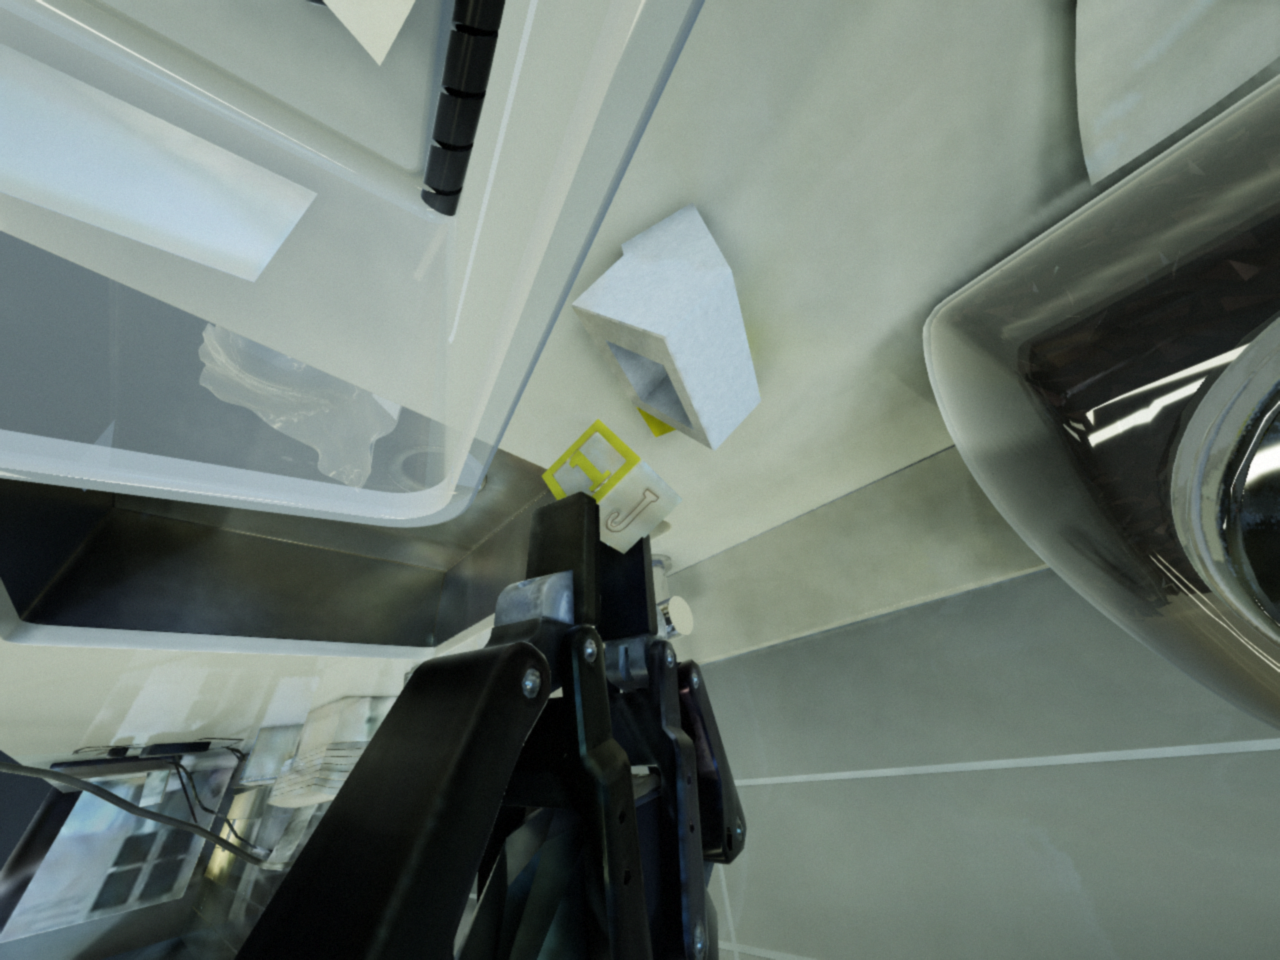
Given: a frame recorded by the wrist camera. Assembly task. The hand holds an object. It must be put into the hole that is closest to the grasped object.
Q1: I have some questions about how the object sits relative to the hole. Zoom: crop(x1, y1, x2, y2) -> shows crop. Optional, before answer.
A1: crop(540, 320, 800, 580)
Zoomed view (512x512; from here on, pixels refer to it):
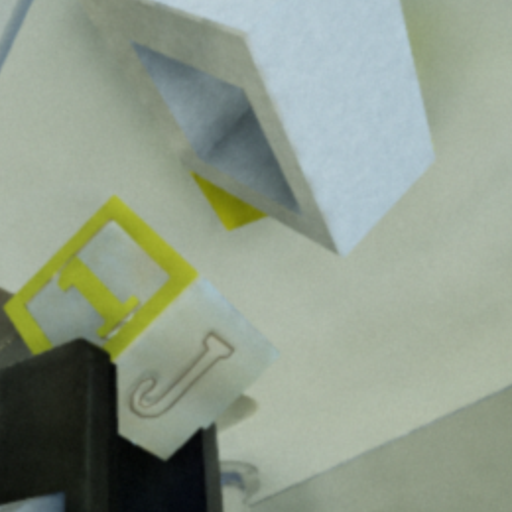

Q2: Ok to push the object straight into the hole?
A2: No. Tilt the object's rear end 8.6° toward the camera, pivoting on its leading end. Twist it 3.0° clockwise, as seen from its rear end. Shift the object 16.6 mm left and 12.1 mm away from the camera. Then push it straight in.

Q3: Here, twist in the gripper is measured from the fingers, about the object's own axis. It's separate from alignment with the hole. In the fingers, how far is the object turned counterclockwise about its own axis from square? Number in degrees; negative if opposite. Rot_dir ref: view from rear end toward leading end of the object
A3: 2.6
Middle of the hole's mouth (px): (217, 129)
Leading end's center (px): (199, 274)
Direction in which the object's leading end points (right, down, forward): [0.69, -0.72, -0.03]
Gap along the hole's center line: 25.5 mm
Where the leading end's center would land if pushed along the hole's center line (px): (293, 176)
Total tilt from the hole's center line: 8.7°
